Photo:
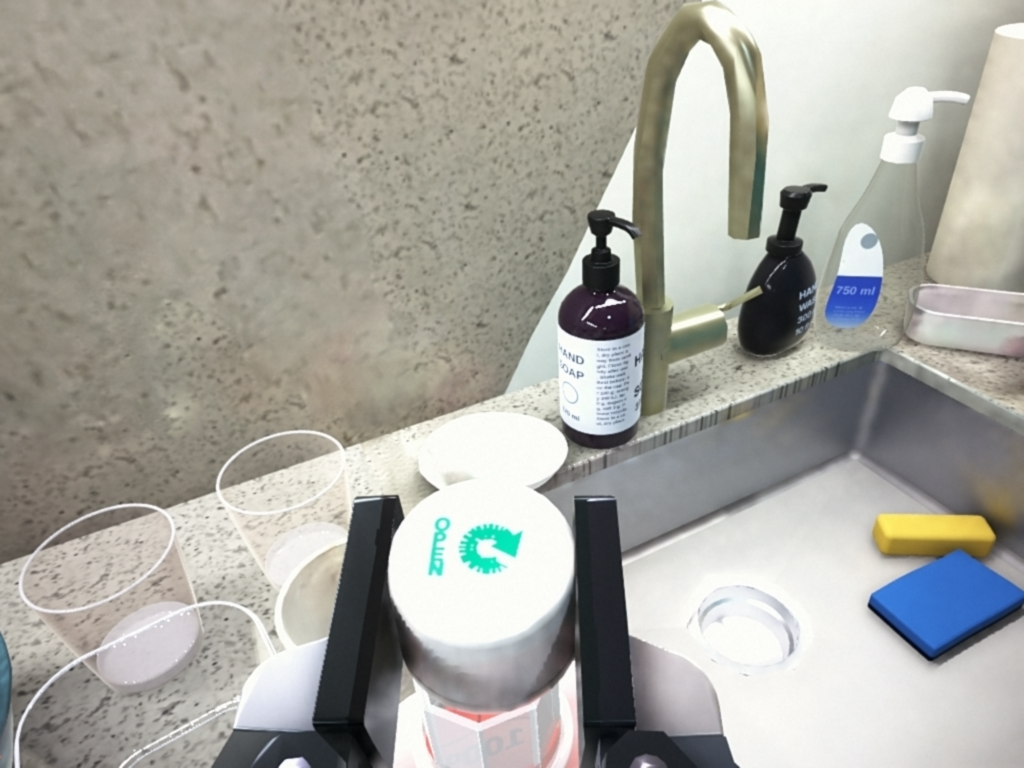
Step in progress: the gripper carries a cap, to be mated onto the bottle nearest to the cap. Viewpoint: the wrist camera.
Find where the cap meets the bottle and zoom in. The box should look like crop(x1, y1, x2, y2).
crop(350, 428, 690, 768)
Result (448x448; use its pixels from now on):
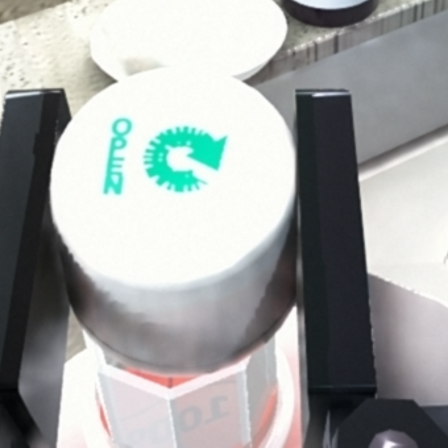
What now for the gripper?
Swing the cap's tail end 12° away from the viewer, pivoting on its lower end. Move the cap 2.2 mm to the left and 1.8 mm toward the viewer. Then push it straight on.
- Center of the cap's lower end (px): x=184, y=254
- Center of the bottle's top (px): x=175, y=305
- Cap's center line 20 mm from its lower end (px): x=175, y=180
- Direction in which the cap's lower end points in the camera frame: [0.03, 0.69, 0.72]
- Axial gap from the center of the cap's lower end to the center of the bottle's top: 8.3 mm
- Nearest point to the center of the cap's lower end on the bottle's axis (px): x=170, y=267
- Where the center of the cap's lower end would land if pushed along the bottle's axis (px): x=189, y=291
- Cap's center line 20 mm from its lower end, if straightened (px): x=172, y=151
